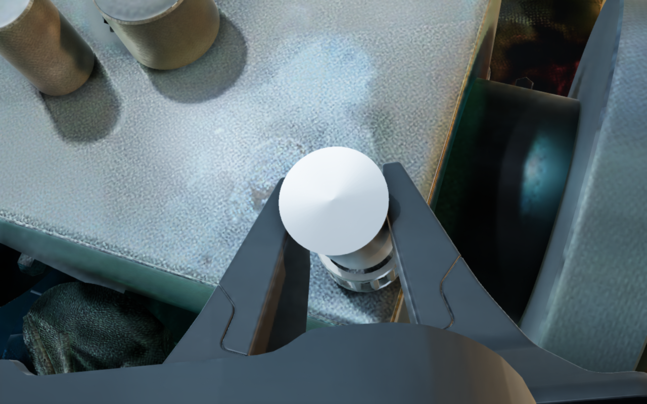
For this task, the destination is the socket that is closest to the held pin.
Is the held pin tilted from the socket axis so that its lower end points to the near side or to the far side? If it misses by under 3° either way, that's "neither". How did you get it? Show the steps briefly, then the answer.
Lower end at [358, 231]
30 mm back along its center line: [343, 212]
If it were straight, that would be at [346, 191]
The difference has a component of 18.8 px to the near side
At about 4.3 px/mm, that's 18.8 / 4.3 = 4.4 mm
Its back end leans asin(4.4 / 30) = 8° that way, so its lower end points to the far side
=> far side

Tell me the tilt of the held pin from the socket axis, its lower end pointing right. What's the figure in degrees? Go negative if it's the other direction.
+4
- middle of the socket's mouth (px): [360, 236]
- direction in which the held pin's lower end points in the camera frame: [0.16, 0.18, 0.97]
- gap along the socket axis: 6.0 mm
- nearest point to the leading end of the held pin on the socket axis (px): [358, 230]
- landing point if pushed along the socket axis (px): [360, 238]
